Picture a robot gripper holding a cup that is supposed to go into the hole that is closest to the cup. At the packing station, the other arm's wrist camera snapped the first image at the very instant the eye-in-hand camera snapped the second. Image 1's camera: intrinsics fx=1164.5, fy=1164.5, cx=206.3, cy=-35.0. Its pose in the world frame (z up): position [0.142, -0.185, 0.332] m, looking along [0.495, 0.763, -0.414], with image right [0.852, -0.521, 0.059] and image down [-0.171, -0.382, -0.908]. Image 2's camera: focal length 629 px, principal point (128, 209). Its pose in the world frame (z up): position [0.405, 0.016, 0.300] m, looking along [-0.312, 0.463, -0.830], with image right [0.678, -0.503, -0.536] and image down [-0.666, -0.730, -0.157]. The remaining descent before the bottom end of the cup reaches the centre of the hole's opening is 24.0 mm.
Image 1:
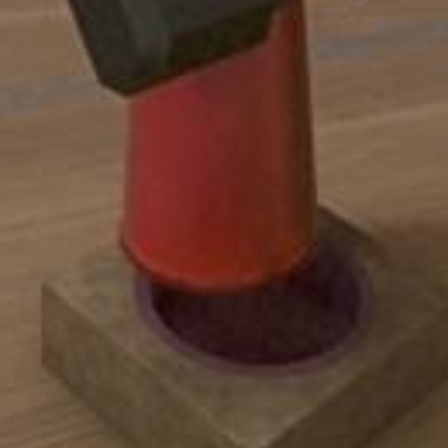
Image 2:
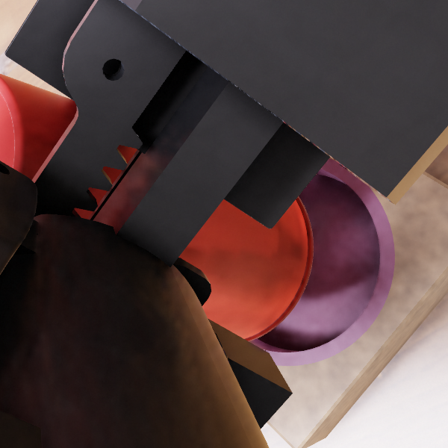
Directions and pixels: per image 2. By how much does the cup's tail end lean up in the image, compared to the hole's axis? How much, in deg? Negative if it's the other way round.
1
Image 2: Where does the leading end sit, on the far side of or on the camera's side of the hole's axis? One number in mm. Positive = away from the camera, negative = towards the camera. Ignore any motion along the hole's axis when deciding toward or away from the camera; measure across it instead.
14
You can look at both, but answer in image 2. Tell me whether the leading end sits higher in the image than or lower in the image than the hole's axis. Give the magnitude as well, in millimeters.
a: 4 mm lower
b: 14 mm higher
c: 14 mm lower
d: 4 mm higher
a
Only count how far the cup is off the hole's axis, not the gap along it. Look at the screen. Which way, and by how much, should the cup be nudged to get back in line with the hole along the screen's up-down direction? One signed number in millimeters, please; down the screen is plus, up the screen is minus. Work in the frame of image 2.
-4 mm
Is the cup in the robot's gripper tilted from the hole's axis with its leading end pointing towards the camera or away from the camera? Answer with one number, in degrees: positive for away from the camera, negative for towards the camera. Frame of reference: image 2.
-5
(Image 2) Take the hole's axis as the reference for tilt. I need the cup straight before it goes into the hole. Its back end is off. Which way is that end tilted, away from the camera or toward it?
Away from the camera.
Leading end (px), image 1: (220, 231)
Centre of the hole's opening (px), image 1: (255, 288)
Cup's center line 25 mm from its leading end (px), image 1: (219, 172)
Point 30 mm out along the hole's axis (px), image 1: (261, 223)
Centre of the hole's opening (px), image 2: (280, 255)
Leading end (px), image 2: (224, 251)
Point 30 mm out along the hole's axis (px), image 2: (253, 248)
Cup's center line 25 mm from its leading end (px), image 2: (192, 241)
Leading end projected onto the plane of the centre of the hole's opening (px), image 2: (246, 256)
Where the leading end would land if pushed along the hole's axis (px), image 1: (215, 283)
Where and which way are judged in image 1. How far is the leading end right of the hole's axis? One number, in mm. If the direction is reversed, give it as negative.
-15
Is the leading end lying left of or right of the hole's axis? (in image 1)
Left
